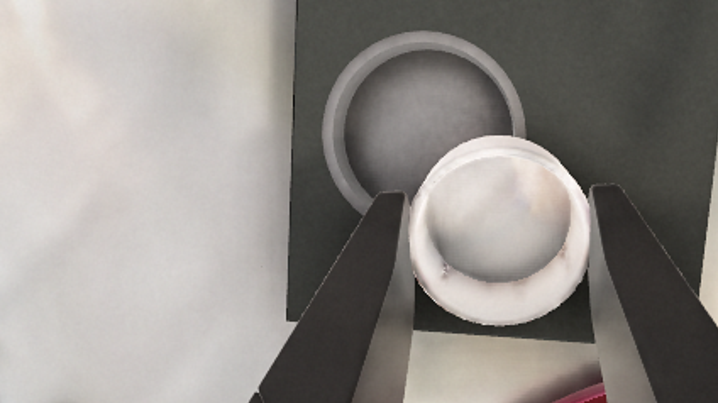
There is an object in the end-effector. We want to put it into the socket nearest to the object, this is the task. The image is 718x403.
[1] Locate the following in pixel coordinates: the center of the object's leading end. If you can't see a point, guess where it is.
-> (498, 213)
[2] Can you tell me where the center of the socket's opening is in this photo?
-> (423, 136)
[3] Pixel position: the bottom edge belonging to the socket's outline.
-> (424, 226)
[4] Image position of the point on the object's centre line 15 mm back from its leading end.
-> (499, 242)
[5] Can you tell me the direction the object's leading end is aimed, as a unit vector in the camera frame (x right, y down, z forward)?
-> [0.01, -0.30, 0.95]
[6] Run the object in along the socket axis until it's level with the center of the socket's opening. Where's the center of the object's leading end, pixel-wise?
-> (497, 209)
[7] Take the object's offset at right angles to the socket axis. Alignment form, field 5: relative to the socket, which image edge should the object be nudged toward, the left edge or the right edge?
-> Left edge
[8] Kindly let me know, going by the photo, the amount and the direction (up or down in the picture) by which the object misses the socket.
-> Down, 13.2 mm
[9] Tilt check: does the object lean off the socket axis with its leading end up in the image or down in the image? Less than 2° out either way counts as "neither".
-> Up
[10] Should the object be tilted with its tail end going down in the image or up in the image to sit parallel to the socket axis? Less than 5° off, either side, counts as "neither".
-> Up
